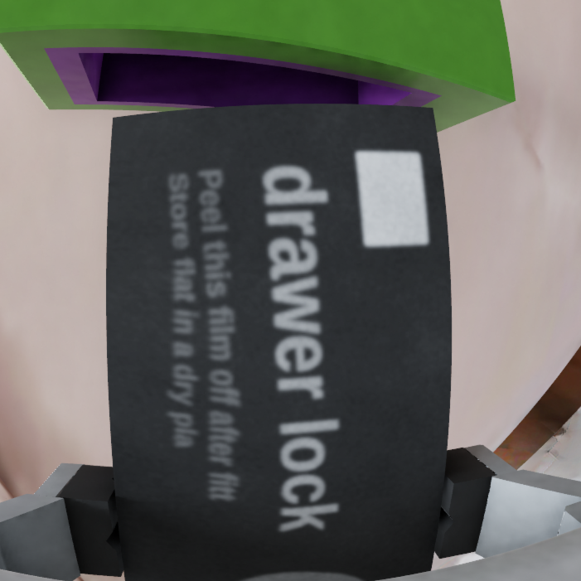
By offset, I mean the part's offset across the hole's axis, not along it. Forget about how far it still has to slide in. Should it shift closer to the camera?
No

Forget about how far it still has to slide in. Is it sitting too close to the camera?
Yes

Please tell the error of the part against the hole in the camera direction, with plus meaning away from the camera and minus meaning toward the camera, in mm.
-5 mm

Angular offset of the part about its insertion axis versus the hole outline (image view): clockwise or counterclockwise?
counterclockwise

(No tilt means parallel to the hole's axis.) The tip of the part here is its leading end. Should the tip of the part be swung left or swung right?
It should be swung right.

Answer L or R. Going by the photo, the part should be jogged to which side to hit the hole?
L

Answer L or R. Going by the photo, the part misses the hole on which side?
R
